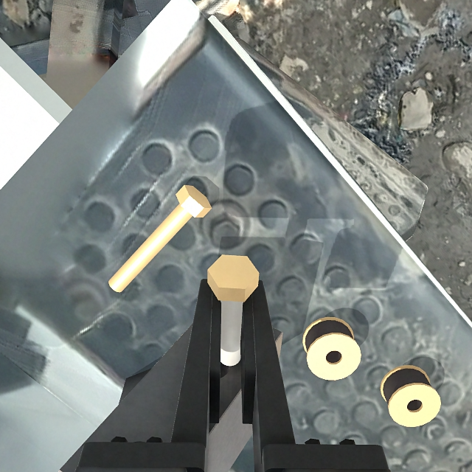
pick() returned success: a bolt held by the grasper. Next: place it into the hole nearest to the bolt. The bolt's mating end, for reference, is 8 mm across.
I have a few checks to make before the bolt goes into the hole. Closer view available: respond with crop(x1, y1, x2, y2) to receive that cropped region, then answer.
crop(170, 290, 290, 410)
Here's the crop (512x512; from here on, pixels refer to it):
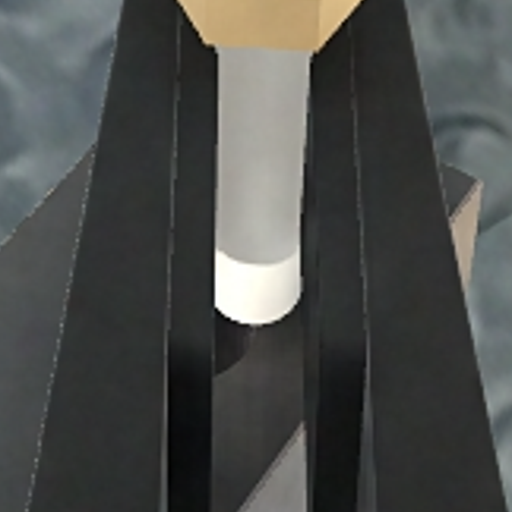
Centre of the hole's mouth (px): (182, 321)
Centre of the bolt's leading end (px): (254, 286)
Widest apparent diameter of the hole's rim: 147 px
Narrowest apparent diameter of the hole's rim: 118 px
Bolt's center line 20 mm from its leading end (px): (260, 143)
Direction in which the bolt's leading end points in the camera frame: [-0.03, 0.73, 0.68]
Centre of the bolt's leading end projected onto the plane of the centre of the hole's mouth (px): (253, 301)

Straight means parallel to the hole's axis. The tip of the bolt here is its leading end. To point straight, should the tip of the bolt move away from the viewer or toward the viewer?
toward

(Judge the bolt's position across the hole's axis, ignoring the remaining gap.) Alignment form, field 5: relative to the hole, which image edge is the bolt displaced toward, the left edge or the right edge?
Right edge

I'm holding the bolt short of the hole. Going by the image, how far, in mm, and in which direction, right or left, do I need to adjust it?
6.0 mm, left

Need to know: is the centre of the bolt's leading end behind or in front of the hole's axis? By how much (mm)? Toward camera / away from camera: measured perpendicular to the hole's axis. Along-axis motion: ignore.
2.3 mm behind
